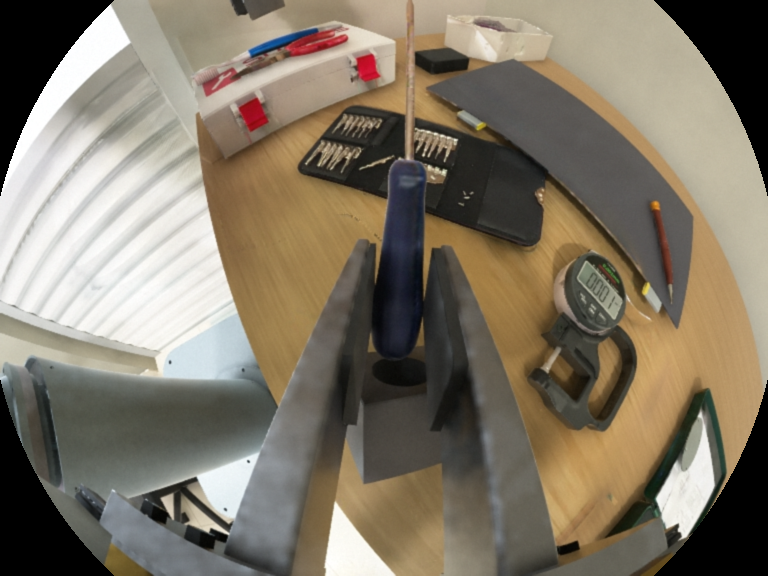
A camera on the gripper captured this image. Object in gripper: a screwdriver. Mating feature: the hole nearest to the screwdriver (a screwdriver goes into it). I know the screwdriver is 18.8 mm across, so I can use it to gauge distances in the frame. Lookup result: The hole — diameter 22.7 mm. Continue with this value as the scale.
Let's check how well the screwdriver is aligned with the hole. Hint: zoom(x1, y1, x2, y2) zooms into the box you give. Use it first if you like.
zoom(250, 150, 530, 430)
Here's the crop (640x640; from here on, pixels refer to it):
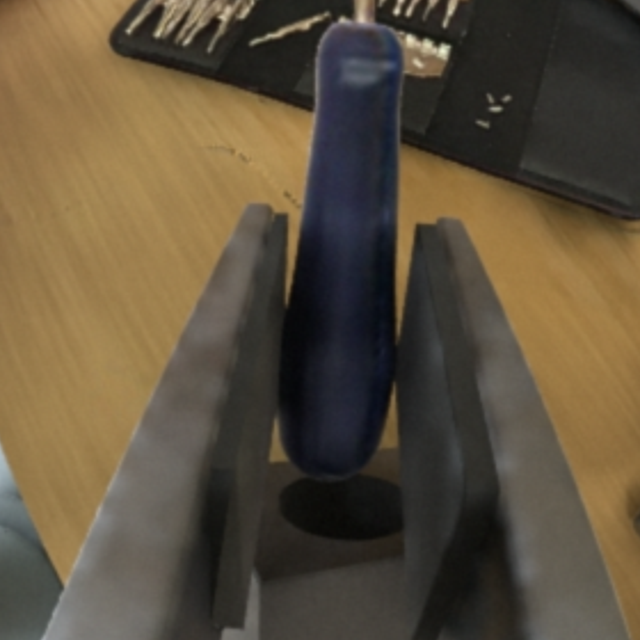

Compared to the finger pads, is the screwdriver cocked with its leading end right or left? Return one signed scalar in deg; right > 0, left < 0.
1

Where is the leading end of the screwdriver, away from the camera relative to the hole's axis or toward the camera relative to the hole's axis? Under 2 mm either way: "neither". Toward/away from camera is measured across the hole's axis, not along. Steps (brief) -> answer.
Leading end at (327, 468), hole at (347, 503)
Gap along the axis ≈ 2.9 mm
Pushed straight in, it lands at (326, 483)
Its miss has a component of 18.3 px away from the camera
Scale that way ≈ 2.8 px/mm
Offset = 18.3 / 2.8 = 6.5 mm
=> Away

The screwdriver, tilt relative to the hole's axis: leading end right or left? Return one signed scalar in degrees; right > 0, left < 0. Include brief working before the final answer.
Leading end at (327, 468)
50 mm back along its center line: (347, 165)
If it were straight, that would be at (342, 165)
The difference has a component of 5.5 px right
At about 6.69 px/mm, that's 5.5 / 6.69 = 0.8 mm
Its rear end leans asin(0.8 / 50) = 1° that way, so its leading end points left
=> -1

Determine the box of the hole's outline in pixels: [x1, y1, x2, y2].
[277, 472, 416, 540]

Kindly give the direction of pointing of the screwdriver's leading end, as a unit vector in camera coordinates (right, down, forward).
[-0.05, 0.96, 0.28]

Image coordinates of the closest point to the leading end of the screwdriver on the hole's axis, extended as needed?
(348, 487)

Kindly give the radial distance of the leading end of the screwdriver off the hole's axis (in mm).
7.5 mm
